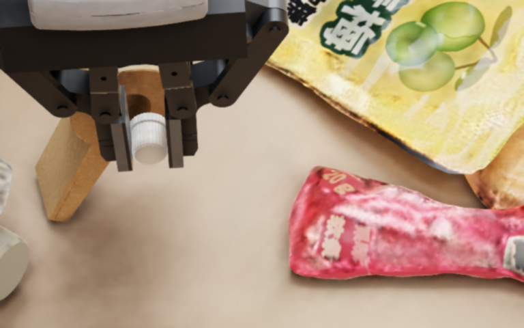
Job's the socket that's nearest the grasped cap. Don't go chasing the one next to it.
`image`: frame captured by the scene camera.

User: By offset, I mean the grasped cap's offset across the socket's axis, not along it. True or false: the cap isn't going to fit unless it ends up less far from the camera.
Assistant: False

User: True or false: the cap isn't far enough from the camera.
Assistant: True

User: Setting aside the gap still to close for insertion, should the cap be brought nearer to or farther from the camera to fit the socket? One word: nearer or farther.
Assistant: farther

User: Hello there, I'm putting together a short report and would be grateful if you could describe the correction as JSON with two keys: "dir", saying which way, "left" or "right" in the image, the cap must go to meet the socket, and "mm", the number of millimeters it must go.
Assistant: {"dir": "left", "mm": 7}

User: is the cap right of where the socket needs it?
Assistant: yes

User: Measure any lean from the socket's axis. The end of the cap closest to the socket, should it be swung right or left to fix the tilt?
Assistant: It should be swung left.

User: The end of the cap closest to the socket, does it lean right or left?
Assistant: It leans right.
